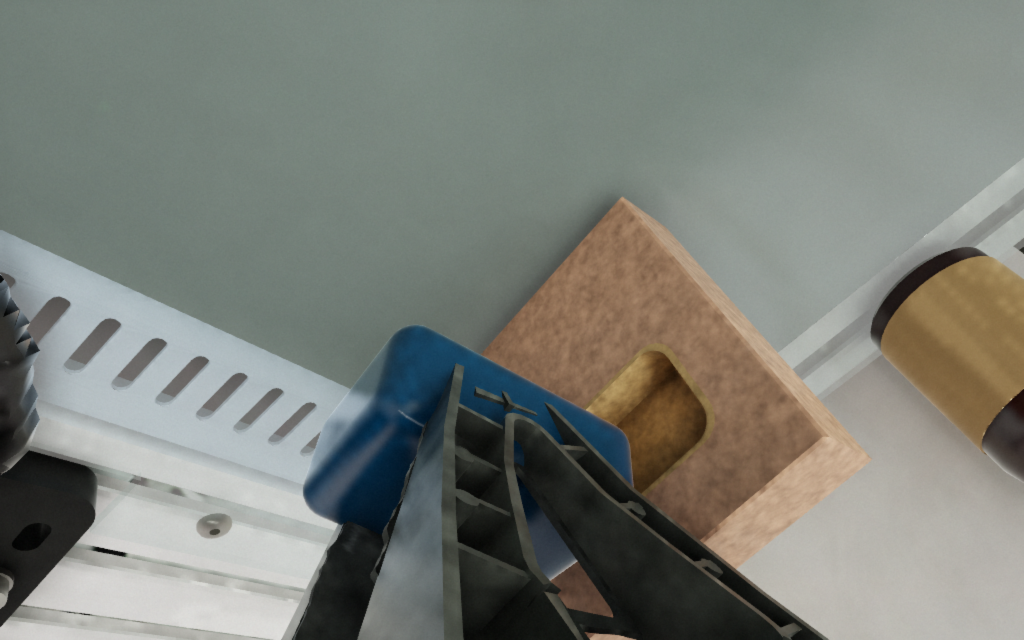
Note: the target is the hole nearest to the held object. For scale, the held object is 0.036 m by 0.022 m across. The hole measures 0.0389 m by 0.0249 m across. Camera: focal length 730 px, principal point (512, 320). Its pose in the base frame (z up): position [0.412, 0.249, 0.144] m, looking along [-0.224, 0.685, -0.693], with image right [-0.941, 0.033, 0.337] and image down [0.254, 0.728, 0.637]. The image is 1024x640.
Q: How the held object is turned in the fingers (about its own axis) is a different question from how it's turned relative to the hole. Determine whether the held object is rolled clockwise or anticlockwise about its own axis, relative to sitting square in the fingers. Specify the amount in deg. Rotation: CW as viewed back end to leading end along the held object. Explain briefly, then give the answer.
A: Across its leading end, its midline runs from (581, 479) to (583, 564)
Square in the fingers, that would run from (575, 484) to (589, 559)
So it's rolled about 11° clockwise
=> Clockwise, 11°
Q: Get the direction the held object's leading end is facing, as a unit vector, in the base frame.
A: [-0.74, 0.58, 0.35]
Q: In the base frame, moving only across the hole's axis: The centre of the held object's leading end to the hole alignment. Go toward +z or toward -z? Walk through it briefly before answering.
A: Move toward the bottom of the picture ≈ -16.9 mm, along [0.54, 0.56, 0.63]
Move away from the viewer ≈ 6.7 mm, along [0.43, 0.45, -0.78]
z: -16.9 × 0.63 + 6.7 × -0.78 = -15.9 mm
=> -z
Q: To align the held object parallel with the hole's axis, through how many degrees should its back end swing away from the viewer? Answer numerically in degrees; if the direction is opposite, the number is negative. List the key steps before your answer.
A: If it were straight, the held object would be seen about 40° from end-on
It's seen about 59° from end-on
Its back end leans 59 - 40 = 19° away from the viewer, so its leading end points toward the viewer
=> -19
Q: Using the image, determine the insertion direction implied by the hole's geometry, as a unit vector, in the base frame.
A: [-0.72, 0.69, 0.00]
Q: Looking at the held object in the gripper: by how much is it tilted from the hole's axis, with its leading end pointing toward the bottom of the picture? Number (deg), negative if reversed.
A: +8
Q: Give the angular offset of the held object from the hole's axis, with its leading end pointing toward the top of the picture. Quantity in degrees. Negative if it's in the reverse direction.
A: -8
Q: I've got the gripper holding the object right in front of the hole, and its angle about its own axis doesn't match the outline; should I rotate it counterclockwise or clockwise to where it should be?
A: Rotate it 12° counterclockwise.
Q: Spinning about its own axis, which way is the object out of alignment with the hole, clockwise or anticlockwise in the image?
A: It's out clockwise.
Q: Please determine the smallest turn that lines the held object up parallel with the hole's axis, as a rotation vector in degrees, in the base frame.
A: [-14, -15, -5]
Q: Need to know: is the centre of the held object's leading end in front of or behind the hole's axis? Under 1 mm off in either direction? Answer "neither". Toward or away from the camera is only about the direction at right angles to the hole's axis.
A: In front
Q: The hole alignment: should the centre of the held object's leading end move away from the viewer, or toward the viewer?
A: Away
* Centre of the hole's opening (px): (619, 441)
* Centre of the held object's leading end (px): (582, 519)
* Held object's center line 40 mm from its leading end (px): (397, 434)
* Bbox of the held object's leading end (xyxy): [530, 435, 643, 601]
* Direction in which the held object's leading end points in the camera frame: [0.83, 0.46, 0.32]
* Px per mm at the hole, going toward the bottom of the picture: 4.7
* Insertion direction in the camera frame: [0.70, 0.32, 0.64]
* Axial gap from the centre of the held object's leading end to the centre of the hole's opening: 13.2 mm
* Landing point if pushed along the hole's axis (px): (623, 529)
